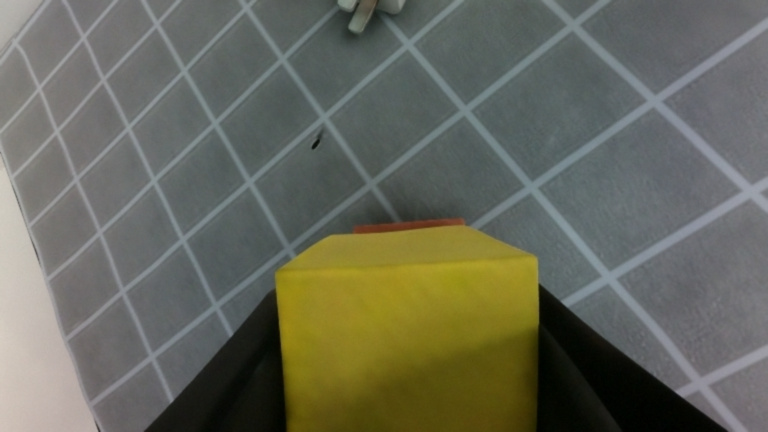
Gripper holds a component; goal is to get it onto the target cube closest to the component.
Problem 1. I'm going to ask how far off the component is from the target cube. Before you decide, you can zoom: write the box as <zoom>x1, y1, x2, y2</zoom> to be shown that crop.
<zoom>220, 142, 510, 432</zoom>
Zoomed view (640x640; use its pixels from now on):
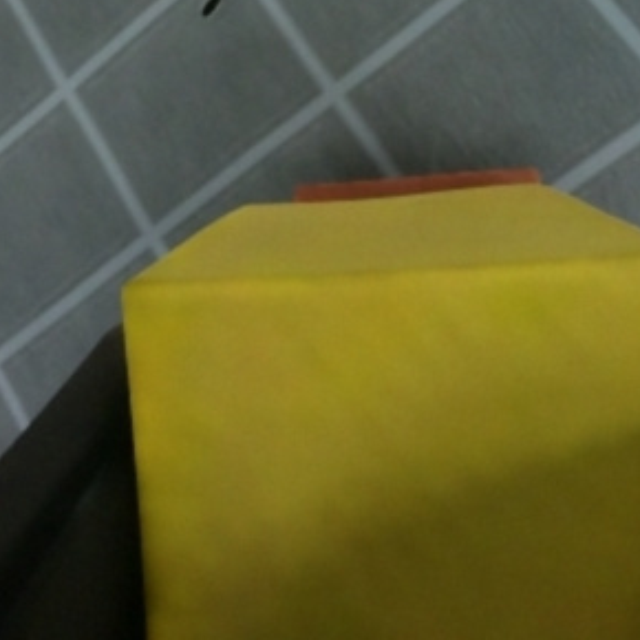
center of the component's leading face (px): (397, 343)
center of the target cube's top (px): (404, 315)
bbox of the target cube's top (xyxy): [266, 164, 566, 467]
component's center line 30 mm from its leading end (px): (406, 497)
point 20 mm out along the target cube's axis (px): (361, 348)
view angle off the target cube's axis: 15 degrees
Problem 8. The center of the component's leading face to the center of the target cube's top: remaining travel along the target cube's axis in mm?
Hard to tell when looking along the axis: probably 0 to 11 mm. A side view would settle it.
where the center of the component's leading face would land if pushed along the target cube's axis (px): (408, 332)
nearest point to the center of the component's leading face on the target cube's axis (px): (392, 324)
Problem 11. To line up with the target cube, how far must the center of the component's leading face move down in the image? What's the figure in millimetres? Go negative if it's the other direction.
-2
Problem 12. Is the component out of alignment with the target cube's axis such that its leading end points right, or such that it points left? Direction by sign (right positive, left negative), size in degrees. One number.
-13
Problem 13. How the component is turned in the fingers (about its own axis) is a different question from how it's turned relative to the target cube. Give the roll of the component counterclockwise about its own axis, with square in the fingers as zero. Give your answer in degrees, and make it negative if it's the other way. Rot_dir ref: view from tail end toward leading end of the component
-1
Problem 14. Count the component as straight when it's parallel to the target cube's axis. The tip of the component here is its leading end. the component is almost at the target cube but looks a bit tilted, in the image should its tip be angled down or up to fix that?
its tip should be angled down.
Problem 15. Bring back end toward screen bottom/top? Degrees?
Toward screen top, 8°
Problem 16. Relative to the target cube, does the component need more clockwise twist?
No.
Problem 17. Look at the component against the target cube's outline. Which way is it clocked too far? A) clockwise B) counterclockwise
A
